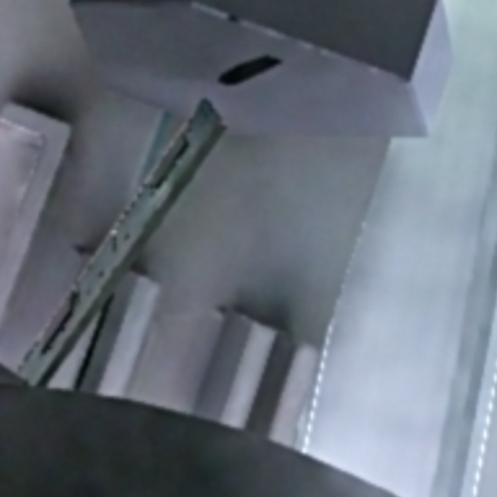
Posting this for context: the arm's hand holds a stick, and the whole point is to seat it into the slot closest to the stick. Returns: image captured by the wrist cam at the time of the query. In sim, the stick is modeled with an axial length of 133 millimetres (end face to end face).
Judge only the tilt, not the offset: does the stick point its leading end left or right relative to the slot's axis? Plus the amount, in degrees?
Right, 15°

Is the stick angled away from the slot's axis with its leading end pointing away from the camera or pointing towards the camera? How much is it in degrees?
Towards, 14°

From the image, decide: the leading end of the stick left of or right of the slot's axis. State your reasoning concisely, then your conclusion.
Leading end at (214,109), slot at (244,71)
Gap along the axis ≈ 8.0 mm
Pushed straight in, it lands at (229,66)
Its miss has a component of 15.5 px left
Scale that way ≈ 6.1 px/mm
Offset = 15.5 / 6.1 = 2.5 mm
Answer: Left

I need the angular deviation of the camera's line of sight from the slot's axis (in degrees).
77°

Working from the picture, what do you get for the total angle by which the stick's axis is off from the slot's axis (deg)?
20°
